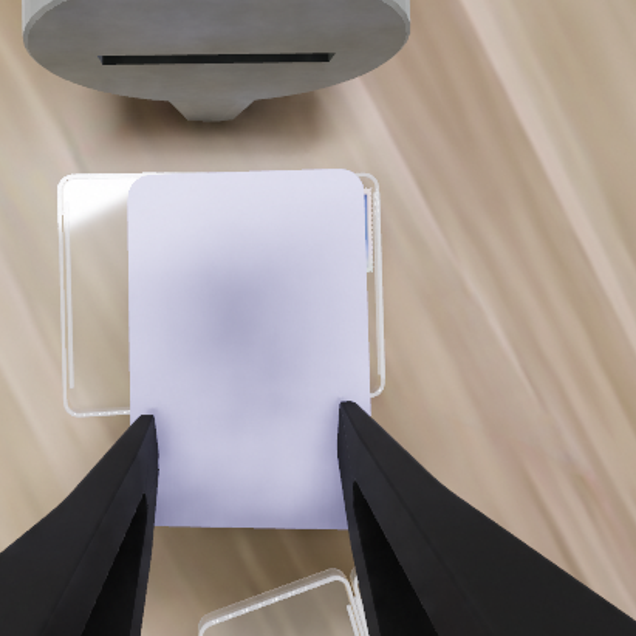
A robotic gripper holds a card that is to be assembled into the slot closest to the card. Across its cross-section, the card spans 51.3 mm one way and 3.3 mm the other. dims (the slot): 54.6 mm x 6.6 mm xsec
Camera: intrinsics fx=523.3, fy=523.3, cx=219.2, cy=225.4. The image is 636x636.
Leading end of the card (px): (243, 172)
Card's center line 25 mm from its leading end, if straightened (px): (246, 286)
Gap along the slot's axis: 27.6 mm
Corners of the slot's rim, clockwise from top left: (97, 55), (335, 52), (328, 62), (102, 64)
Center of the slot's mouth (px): (217, 59)
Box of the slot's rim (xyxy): [97, 52, 335, 64]
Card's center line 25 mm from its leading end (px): (246, 286)
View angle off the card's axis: 82°

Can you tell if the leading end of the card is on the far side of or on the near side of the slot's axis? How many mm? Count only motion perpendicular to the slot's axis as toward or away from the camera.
7.1 mm to the near side

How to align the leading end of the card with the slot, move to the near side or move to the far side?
Far side
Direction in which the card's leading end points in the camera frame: [-0.02, -1.00, 0.04]

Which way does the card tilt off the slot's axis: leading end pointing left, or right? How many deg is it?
0°

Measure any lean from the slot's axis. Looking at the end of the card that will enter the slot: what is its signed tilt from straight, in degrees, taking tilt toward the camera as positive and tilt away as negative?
-2°

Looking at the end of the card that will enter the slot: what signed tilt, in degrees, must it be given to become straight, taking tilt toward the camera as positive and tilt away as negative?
2°
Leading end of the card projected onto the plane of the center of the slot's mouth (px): (240, 47)

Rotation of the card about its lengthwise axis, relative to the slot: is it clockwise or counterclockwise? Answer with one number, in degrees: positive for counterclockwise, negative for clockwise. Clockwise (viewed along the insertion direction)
6

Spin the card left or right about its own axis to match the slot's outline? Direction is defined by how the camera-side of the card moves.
Right
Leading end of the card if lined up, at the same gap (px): (220, 176)
